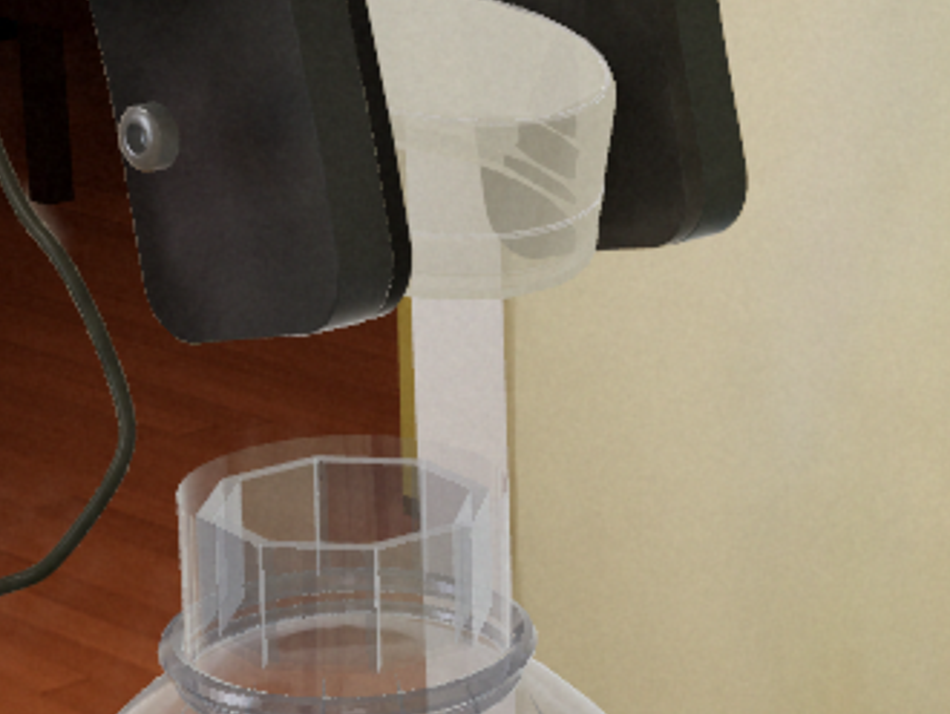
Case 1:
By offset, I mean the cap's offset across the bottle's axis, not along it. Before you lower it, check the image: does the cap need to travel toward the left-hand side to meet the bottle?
Yes

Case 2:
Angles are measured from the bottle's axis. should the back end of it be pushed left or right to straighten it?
left

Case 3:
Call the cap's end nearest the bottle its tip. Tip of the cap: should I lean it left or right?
Right.

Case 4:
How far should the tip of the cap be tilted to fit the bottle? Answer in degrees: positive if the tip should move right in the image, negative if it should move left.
+9.3°

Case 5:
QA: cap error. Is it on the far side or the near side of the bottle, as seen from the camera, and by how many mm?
Far side, 1.9 mm

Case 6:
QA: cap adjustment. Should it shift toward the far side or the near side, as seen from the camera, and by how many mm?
Near side, 1.9 mm

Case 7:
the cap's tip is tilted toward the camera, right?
no
